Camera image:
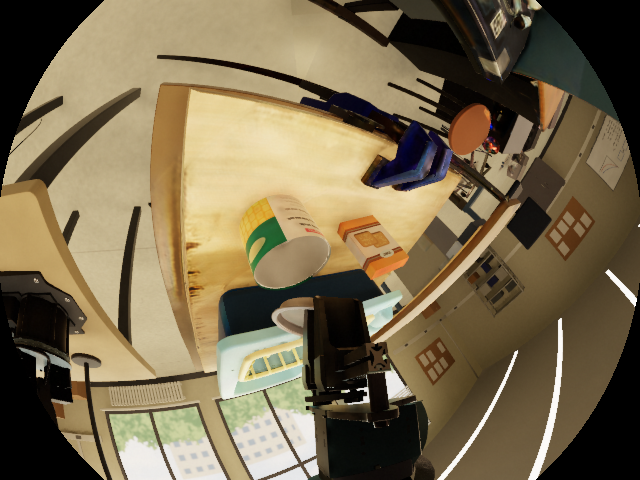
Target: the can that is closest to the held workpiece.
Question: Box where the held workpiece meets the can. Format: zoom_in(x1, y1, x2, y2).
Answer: zoom_in(220, 210, 390, 380)
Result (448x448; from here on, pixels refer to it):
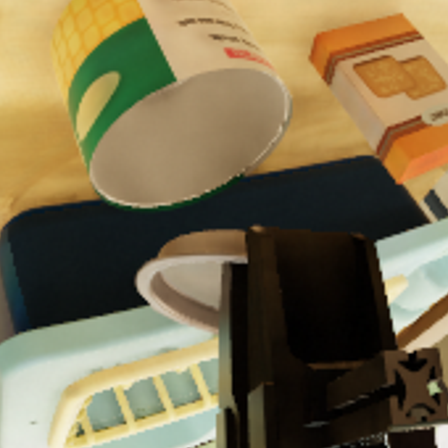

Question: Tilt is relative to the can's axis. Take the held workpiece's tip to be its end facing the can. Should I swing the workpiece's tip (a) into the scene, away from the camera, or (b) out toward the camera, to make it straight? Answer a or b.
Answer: b

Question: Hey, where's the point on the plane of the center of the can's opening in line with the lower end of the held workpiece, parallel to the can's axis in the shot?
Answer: (197,152)

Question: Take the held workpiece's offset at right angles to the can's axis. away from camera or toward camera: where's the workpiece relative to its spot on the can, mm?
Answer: away from camera, 5.5 mm

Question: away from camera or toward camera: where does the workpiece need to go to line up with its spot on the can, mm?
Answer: toward camera, 5.5 mm

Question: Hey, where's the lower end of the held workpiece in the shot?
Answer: (262,279)

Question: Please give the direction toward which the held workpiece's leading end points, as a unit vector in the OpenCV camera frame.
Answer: [0.14, -0.73, 0.67]

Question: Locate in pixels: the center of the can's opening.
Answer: (193,143)

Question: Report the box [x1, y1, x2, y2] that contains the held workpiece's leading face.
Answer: [158, 229, 368, 316]

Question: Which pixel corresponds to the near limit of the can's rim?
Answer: (163,83)

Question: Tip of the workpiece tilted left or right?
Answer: Right

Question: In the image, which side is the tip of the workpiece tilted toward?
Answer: Right

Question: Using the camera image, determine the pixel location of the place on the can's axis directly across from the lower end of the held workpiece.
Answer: (259,273)

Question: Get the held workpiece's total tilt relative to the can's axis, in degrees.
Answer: 34°
